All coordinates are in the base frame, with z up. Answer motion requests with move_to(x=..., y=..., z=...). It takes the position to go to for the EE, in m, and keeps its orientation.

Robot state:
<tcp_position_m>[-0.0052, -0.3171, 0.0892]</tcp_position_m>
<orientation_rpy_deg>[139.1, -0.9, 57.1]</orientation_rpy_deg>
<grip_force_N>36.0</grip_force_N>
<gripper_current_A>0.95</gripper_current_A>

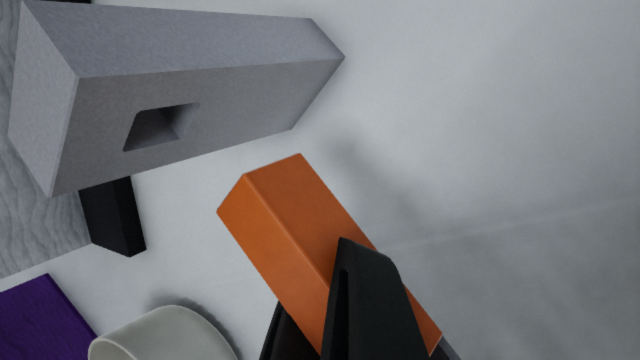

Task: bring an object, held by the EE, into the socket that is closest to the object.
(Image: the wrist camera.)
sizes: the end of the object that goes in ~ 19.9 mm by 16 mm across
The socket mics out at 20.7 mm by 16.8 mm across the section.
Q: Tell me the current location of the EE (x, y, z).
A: [-0.0052, -0.3171, 0.0892]

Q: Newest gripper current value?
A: 0.95 A
